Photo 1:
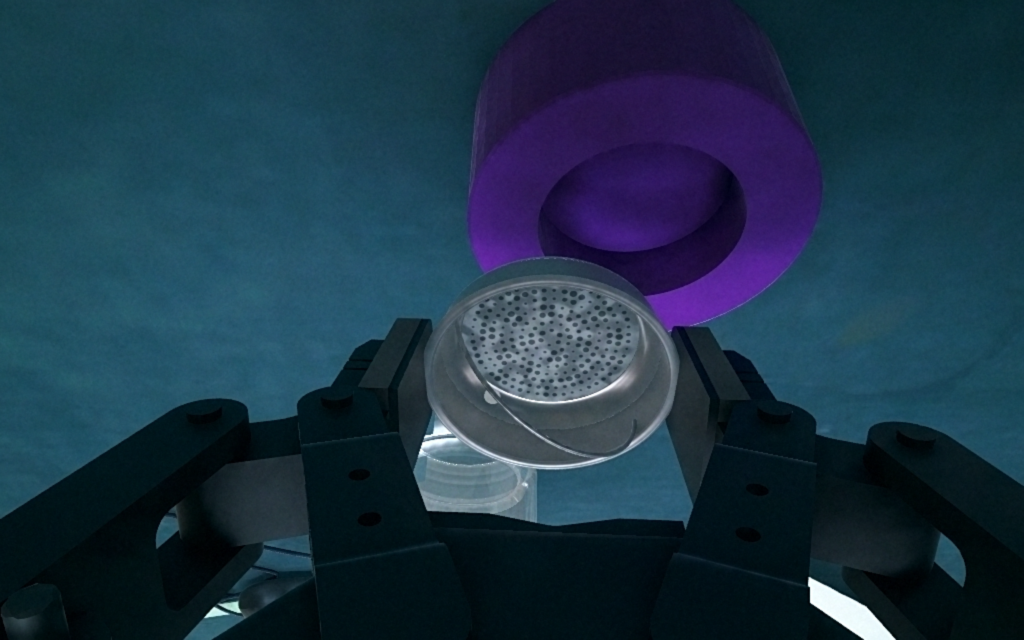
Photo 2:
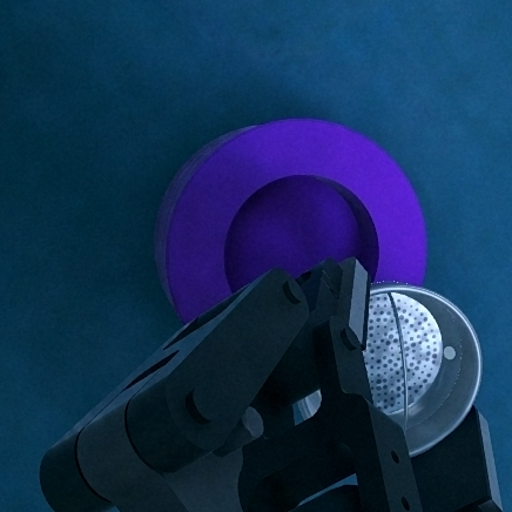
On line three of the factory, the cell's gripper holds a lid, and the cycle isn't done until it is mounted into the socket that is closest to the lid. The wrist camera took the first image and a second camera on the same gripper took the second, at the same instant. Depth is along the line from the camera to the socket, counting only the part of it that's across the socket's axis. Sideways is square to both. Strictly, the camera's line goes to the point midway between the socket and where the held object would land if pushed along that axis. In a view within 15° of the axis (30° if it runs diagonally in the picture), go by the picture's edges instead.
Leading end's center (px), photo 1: (550, 336)
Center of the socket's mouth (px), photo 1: (640, 227)
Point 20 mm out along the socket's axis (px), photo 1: (648, 283)
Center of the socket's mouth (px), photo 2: (303, 255)
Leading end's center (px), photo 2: (378, 354)
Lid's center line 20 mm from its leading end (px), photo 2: (395, 384)
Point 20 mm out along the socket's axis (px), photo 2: (321, 262)
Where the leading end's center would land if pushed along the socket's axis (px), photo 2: (331, 323)
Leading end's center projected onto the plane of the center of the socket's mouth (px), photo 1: (546, 204)
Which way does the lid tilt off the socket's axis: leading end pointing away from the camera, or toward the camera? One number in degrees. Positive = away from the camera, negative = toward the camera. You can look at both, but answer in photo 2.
+2
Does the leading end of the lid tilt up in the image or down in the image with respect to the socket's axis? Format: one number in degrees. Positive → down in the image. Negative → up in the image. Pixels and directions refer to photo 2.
-12
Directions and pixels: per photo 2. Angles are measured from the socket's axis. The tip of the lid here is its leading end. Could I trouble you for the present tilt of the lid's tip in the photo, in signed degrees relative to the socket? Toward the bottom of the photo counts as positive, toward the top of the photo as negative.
-12°
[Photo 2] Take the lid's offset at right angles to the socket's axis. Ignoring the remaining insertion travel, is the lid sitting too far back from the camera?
Yes.
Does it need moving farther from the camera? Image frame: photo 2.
No.
